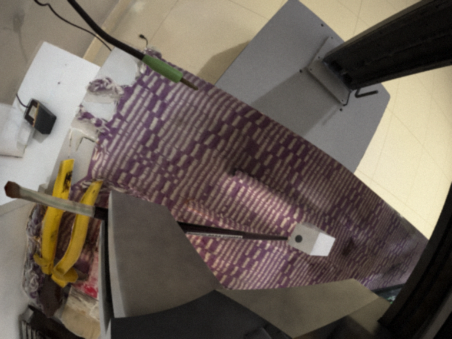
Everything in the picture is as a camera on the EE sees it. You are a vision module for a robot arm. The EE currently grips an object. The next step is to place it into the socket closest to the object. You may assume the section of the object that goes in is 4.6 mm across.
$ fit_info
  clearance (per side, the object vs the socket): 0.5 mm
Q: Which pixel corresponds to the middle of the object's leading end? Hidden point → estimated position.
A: [286, 238]

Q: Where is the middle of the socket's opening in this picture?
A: [298, 238]

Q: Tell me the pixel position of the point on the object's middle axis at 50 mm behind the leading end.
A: [244, 235]

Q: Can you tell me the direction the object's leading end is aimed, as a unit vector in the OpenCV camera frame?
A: [0.71, 0.27, 0.65]

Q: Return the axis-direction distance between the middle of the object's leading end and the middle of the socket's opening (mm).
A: 1 mm

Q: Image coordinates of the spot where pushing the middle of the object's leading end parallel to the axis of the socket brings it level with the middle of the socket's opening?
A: [287, 238]

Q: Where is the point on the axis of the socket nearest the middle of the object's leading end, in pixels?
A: [298, 238]

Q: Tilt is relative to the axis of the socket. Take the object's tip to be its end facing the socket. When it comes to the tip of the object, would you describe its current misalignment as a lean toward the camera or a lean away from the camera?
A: Toward

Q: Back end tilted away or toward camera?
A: away

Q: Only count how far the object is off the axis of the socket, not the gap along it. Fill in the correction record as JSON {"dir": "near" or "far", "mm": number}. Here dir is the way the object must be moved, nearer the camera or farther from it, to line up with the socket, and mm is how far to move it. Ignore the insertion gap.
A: {"dir": "near", "mm": 9}

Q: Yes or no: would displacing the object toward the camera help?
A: Yes
